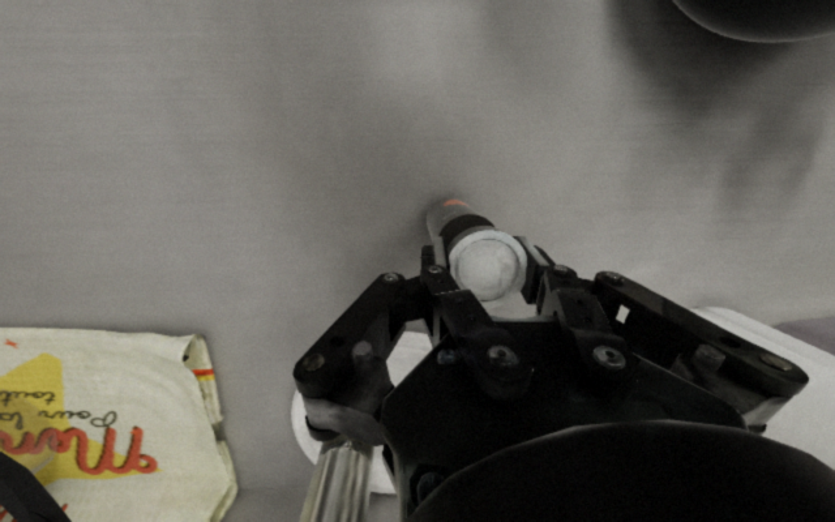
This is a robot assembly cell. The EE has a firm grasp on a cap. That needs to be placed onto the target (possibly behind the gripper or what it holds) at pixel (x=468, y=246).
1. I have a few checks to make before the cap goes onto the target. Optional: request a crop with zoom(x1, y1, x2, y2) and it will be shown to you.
zoom(400, 180, 540, 320)
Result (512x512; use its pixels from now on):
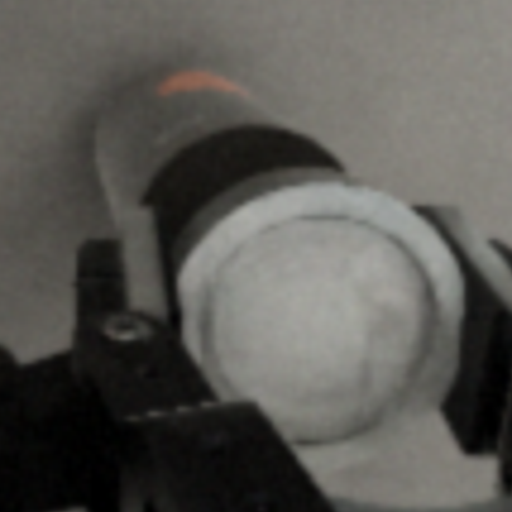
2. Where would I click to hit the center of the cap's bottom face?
[297, 306]
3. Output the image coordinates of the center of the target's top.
[247, 243]
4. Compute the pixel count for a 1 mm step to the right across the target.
5.9
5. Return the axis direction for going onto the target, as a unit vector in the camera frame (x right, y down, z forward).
[-0.04, -0.32, 0.95]
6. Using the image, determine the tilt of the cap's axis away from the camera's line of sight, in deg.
19.9 deg
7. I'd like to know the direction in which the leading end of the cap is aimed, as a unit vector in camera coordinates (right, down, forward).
[0.02, -0.27, 0.96]
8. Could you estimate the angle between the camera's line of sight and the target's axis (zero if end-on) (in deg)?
20.0 deg
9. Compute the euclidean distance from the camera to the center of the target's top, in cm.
18.4 cm
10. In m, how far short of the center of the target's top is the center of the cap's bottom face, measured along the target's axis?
0.0294 m
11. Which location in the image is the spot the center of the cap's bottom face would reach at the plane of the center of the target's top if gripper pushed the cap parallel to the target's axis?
[254, 249]
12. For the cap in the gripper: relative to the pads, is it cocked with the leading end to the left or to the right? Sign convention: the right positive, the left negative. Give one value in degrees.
+0.6
